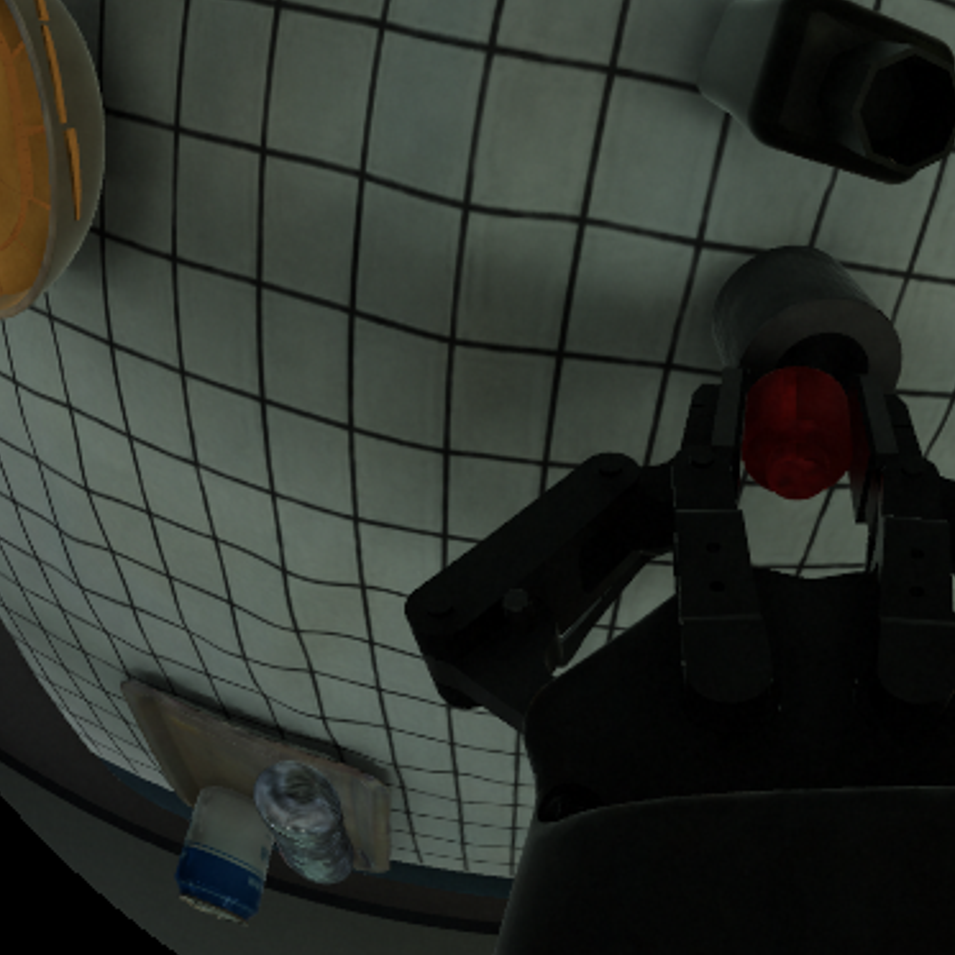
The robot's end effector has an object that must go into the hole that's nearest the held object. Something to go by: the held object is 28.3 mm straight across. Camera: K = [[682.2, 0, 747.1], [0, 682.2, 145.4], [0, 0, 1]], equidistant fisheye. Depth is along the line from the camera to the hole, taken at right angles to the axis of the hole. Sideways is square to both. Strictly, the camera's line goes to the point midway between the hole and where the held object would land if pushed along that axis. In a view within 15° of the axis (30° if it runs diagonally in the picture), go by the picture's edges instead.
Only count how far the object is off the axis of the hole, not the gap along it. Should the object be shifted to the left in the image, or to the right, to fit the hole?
It should be shifted to the right.
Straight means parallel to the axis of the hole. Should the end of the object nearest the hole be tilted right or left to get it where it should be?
left
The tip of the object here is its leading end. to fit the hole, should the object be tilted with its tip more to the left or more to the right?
left
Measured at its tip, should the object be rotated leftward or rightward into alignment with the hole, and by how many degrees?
Leftward, 14°
